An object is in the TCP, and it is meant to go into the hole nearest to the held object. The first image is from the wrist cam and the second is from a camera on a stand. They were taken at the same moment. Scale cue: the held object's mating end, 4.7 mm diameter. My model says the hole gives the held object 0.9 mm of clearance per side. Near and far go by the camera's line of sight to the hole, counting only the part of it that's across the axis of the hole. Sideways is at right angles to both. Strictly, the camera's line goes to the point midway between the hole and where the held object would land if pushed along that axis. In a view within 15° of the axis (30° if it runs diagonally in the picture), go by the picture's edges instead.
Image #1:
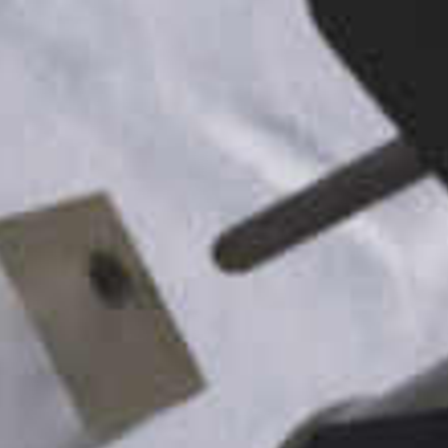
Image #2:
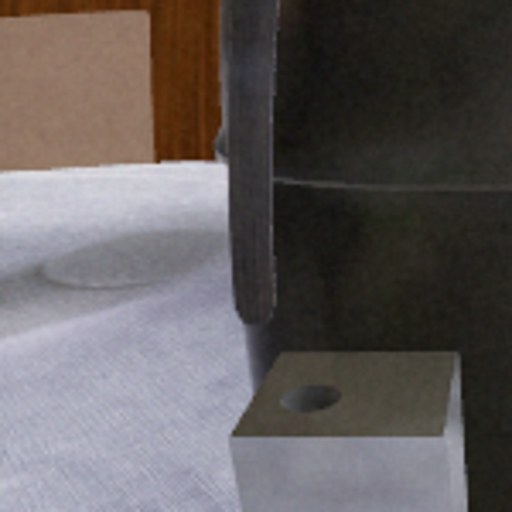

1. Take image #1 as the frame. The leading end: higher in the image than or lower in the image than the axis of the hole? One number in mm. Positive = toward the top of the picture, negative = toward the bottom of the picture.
-3.3
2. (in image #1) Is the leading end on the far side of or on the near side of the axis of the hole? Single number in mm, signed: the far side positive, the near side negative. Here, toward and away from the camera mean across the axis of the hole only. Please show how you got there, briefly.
Image #1: leading end at [221, 259], hole at [112, 281]
Image #2: leading end at [256, 320], hole at [311, 397]
Let g be the gap along the axis, d the offset away from image #1's camera, and s the offset downward in image #1
s ≈ 3.3 mm
In image #1 it looks 9.1 mm out along the axis: 0.87 g + 0.5 d = 9.1
In image #2 it looks -5.0 mm across the axis (right is positive): -0.98 d + 0.17 s = -5.0
Solving: g = 7.2 mm, d = 5.7 mm
=> 5.7
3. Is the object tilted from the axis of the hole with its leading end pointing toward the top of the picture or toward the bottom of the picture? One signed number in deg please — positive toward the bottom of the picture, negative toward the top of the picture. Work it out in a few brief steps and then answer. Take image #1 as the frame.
Leading end at [221, 259]
20 mm back along its center line: [399, 163]
If it were straight, that would be at [398, 156]
The difference has a component of 7.0 px toward the bottom of the picture
At about 10.95 px/mm, that's 7.0 / 10.95 = 0.6 mm
Its back end leans asin(0.6 / 20) = 2° that way, so its leading end points toward the top of the picture
=> -2
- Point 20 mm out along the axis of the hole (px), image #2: [295, 200]
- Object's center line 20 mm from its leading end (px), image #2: [249, 119]
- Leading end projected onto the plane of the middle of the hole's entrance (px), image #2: [263, 386]
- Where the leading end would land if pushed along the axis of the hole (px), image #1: [158, 295]
